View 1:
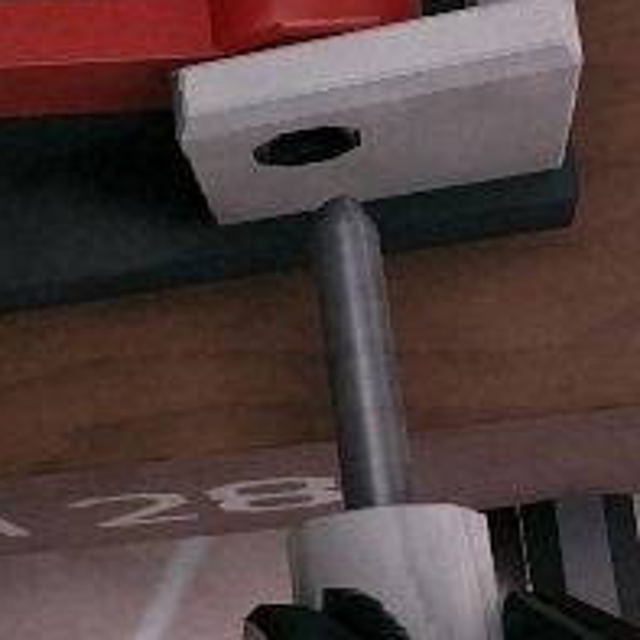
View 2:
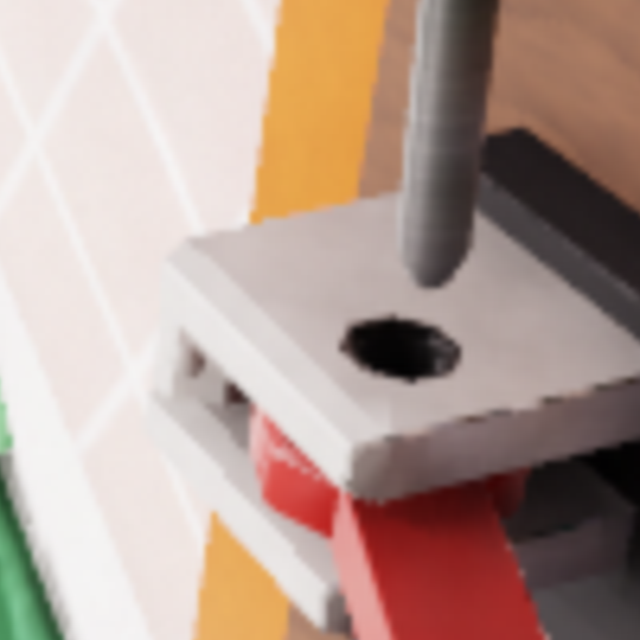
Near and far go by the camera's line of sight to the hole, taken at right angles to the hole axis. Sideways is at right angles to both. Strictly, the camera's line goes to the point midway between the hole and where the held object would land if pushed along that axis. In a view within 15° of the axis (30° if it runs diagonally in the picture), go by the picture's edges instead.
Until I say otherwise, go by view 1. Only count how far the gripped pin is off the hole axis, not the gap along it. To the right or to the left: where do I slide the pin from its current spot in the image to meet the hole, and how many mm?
To the left, 2 mm
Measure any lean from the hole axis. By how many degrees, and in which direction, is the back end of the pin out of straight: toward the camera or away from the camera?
4°, toward the camera
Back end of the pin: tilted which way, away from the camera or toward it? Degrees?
Toward the camera, 4°
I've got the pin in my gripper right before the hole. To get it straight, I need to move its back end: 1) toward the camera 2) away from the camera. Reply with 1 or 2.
2
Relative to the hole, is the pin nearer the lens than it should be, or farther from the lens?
Farther
